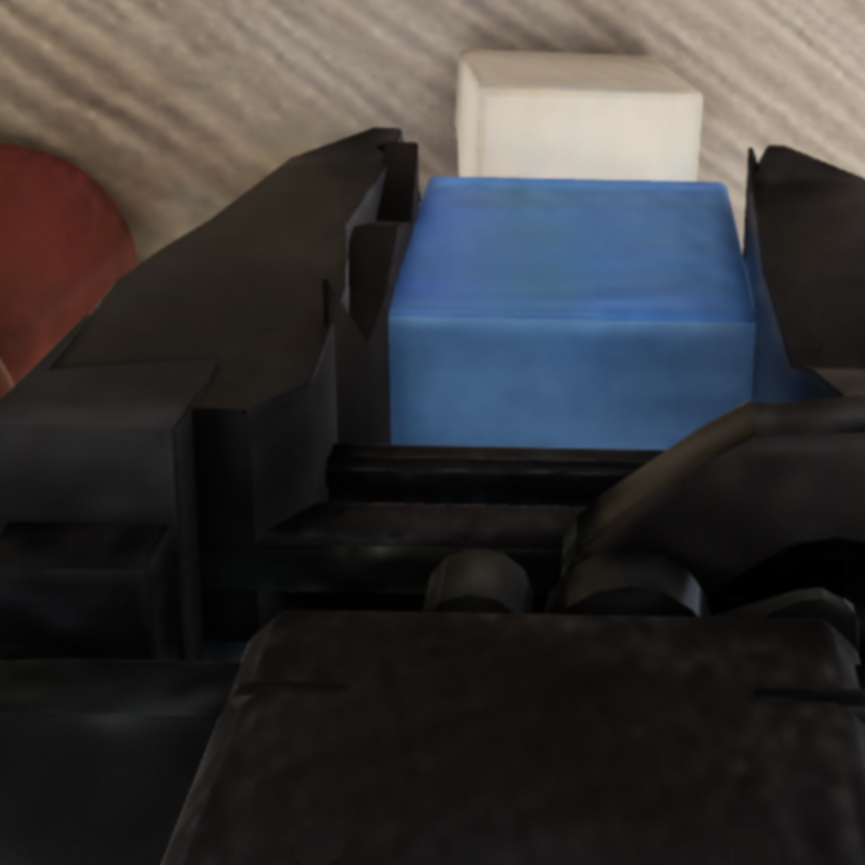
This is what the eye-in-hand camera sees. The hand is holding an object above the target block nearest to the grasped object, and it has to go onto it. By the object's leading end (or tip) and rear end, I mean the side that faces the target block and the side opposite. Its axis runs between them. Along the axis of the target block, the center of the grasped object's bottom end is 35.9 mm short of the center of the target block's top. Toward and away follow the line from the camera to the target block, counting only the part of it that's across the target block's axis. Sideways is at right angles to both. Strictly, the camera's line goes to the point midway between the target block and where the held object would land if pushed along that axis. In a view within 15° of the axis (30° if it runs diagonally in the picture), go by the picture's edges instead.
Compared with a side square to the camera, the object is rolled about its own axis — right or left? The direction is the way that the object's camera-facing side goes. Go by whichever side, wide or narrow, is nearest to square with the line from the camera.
left
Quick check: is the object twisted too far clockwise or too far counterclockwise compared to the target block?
counterclockwise
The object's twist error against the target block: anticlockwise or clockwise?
The twist error is anticlockwise.
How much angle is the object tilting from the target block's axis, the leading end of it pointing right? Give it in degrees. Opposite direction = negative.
13
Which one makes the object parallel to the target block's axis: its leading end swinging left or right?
left
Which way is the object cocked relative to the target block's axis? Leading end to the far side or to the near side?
near side
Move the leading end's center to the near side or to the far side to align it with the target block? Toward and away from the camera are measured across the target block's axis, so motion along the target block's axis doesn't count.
far side
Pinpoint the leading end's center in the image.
(573,442)
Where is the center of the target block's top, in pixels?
(579,315)
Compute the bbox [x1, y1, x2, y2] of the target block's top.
[451, 84, 707, 538]
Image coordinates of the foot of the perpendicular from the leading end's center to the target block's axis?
(640,440)
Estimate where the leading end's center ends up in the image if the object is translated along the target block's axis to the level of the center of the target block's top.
(525,315)
